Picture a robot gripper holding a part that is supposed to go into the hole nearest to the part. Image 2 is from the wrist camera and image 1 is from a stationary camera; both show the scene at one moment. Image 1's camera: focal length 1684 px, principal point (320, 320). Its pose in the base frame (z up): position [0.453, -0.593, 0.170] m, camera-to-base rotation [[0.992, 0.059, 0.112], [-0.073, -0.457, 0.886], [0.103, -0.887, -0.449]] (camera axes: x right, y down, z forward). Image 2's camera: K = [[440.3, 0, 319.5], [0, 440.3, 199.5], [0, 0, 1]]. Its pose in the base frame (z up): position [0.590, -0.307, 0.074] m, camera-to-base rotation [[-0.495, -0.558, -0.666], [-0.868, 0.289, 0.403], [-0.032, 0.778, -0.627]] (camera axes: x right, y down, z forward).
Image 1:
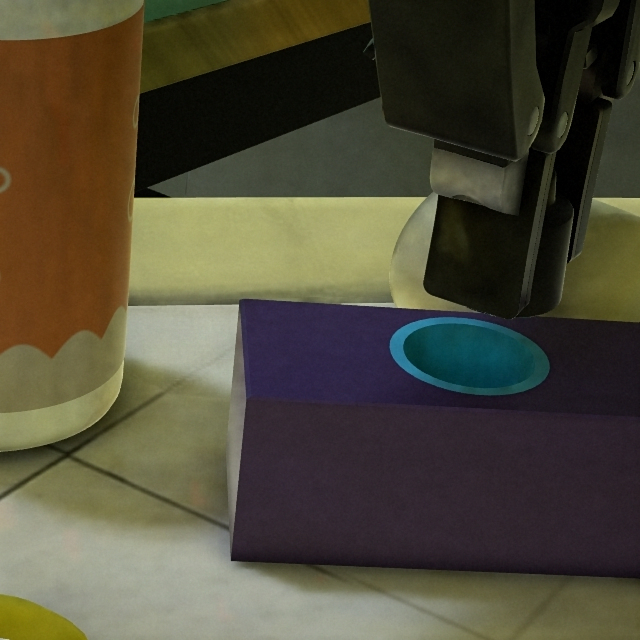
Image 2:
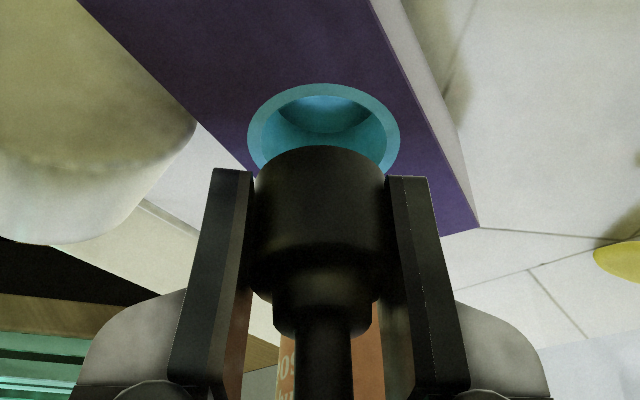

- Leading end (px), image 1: (499, 289)
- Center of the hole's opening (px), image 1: (469, 354)
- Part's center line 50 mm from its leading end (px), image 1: (537, 70)
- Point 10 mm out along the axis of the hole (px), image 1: (476, 314)
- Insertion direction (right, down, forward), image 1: [-0.10, 0.89, 0.45]
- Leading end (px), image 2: (320, 190)
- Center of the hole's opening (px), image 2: (323, 146)
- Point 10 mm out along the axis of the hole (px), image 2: (322, 178)
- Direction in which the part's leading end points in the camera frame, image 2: [0.01, -0.77, 0.63]
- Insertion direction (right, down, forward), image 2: [0.03, -0.78, 0.63]
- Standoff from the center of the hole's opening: 17.3 mm
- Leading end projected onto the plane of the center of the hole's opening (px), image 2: (322, 132)
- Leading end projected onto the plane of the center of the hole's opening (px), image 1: (487, 360)
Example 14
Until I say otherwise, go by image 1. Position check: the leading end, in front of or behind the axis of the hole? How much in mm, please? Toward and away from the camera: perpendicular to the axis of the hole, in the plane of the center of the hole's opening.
In front, 1.1 mm
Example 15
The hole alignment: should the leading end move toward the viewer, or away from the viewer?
Away
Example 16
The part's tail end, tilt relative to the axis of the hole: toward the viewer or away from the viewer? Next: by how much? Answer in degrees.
Toward, 1°
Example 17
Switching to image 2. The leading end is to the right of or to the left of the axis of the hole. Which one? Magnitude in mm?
Left, 0.2 mm
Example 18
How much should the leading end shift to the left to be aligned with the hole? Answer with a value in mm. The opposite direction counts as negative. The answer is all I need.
-0.2
